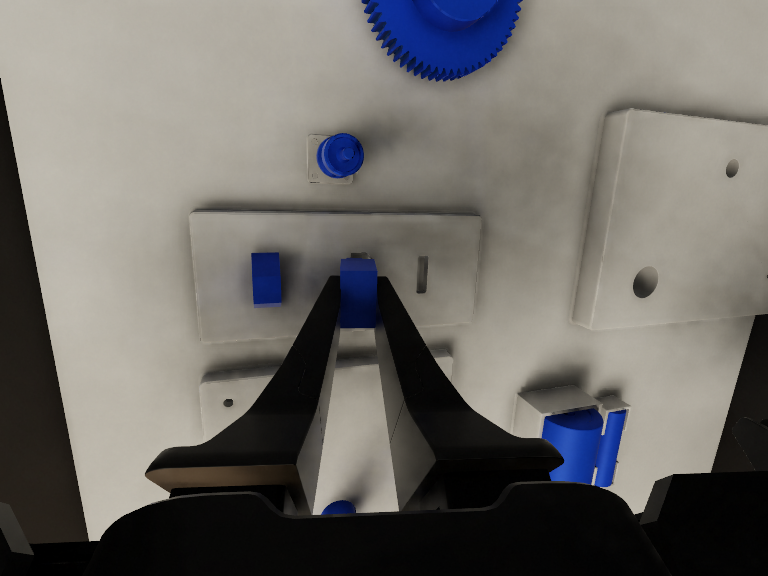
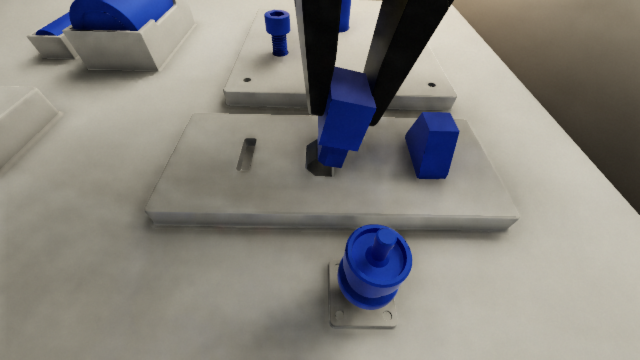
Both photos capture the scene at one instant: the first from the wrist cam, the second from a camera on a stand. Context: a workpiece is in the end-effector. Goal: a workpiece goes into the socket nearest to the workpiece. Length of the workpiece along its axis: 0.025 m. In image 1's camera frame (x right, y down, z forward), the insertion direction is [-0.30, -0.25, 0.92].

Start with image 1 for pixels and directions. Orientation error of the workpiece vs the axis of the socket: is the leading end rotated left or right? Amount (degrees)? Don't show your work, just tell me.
right, 12 degrees
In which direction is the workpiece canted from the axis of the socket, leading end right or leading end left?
right
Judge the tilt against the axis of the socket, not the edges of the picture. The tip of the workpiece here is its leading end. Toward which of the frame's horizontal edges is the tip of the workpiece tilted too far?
Toward the top edge
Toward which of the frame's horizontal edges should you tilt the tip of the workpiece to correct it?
Toward the bottom edge
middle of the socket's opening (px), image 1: (362, 275)
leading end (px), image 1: (356, 277)
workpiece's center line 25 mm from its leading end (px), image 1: (358, 299)
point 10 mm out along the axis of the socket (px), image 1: (368, 280)
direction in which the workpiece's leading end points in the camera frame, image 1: [-0.09, -0.33, 0.94]
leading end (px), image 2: (328, 150)
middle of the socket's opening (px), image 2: (320, 156)
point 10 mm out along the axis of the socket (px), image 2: (320, 135)
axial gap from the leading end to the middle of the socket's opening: 2.7 mm
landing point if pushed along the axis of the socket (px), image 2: (328, 155)
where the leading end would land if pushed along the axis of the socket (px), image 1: (355, 276)
